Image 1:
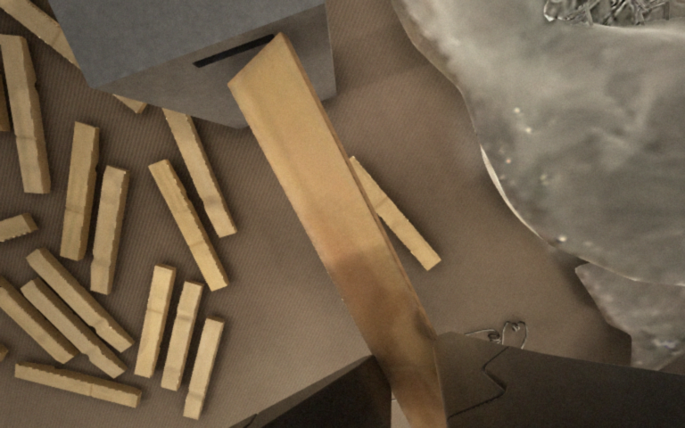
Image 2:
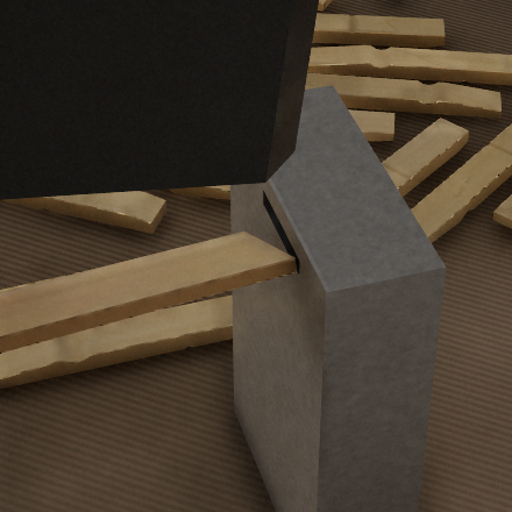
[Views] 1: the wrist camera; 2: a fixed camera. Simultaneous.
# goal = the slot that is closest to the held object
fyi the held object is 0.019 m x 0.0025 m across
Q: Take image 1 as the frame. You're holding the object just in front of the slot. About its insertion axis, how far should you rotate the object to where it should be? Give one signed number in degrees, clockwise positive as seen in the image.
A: +23°

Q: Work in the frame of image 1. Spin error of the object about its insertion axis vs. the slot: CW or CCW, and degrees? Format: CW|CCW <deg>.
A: CCW 23

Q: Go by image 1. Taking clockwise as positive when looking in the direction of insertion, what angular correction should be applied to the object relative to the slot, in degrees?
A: 23°

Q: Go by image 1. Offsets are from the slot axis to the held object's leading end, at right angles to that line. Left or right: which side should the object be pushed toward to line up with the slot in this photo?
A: left

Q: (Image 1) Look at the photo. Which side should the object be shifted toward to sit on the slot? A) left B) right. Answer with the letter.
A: A

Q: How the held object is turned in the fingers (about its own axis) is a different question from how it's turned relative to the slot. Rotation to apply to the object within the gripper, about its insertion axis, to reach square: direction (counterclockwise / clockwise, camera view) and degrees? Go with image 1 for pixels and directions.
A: clockwise, 12°

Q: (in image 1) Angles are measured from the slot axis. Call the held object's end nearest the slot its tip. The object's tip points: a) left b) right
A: a

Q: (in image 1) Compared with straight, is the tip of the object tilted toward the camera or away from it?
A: The tip is tilted 6° away from the camera.

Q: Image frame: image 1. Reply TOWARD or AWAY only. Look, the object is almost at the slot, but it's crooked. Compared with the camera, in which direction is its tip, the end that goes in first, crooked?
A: AWAY

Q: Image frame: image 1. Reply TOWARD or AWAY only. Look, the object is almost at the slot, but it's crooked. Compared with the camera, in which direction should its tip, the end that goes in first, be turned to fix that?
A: TOWARD
